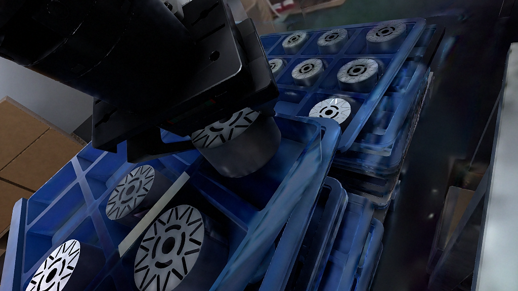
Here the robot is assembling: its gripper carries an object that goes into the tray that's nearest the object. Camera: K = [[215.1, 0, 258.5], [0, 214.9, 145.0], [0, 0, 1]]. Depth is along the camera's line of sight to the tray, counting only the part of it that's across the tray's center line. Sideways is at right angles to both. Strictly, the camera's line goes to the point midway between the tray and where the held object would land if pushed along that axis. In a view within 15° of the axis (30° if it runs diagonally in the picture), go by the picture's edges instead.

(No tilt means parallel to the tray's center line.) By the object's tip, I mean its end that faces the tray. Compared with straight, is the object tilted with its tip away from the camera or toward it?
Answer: It's tilted with its tip toward the camera.
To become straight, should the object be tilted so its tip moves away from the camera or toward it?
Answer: It should be tilted so its tip moves away from the camera.
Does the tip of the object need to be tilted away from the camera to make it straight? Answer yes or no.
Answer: yes
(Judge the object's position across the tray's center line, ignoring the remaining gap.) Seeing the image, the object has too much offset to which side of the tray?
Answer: The left
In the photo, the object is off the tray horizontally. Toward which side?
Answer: The left side
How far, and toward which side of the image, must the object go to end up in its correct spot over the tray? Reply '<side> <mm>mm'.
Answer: right 2.2mm
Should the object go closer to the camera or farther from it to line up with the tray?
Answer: Farther
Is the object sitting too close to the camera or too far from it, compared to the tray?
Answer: Too close
